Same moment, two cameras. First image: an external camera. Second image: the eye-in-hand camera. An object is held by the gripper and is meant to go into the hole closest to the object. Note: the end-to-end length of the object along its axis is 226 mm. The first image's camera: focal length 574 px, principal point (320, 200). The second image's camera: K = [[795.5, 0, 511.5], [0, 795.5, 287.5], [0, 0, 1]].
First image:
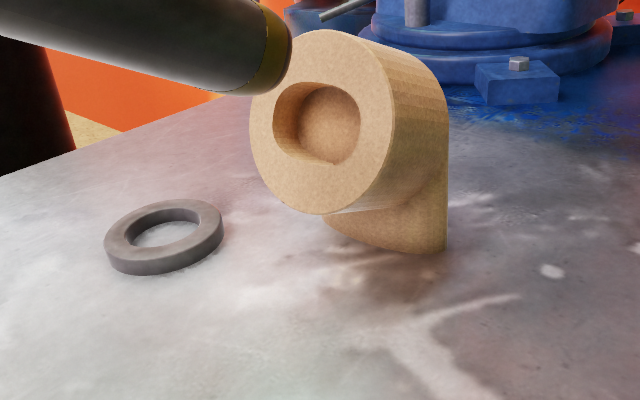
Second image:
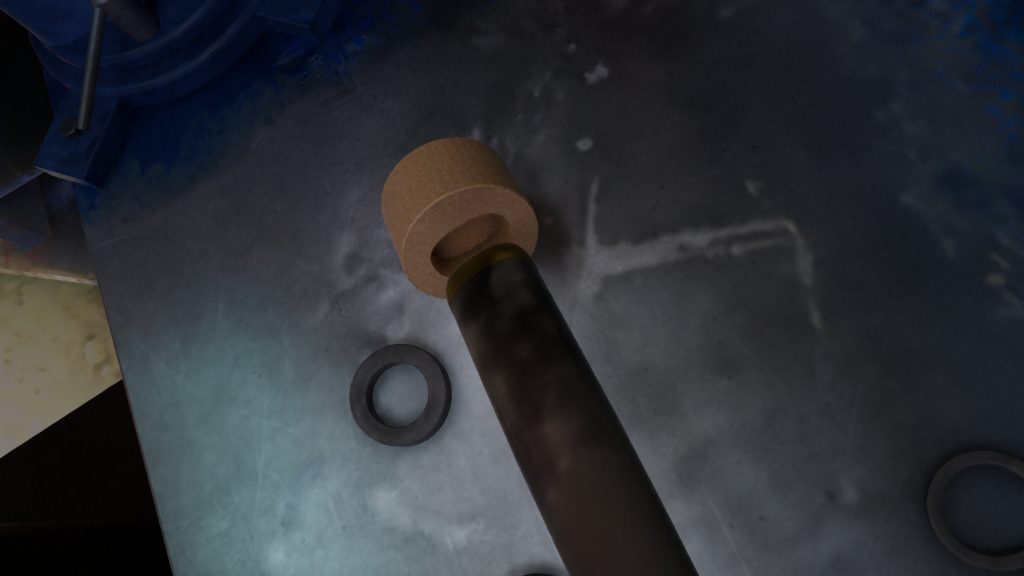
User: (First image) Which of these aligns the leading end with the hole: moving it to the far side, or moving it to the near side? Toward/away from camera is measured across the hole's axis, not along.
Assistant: Far side
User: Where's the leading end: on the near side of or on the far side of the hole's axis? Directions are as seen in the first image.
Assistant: Near side
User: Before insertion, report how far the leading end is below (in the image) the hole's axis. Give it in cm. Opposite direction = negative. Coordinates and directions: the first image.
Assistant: -1.48
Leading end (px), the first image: (250, 54)
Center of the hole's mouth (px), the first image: (313, 123)
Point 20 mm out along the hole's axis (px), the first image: (265, 118)
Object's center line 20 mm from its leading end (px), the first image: (184, 31)
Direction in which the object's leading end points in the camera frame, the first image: [0.58, 0.04, 0.81]
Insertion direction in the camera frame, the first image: [0.61, -0.05, 0.79]
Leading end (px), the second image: (485, 272)
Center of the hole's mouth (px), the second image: (471, 246)
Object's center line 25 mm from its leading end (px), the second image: (509, 319)
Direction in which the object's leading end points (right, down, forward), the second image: [-0.31, -0.58, 0.76]
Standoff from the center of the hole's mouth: 3.10 cm
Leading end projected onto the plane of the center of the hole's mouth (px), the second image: (458, 217)
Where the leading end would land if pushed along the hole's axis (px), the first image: (328, 71)
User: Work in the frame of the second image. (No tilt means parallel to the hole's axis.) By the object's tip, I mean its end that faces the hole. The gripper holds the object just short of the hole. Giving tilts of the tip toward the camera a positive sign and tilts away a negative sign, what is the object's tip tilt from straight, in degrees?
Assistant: -5°
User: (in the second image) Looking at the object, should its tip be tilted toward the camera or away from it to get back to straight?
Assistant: toward
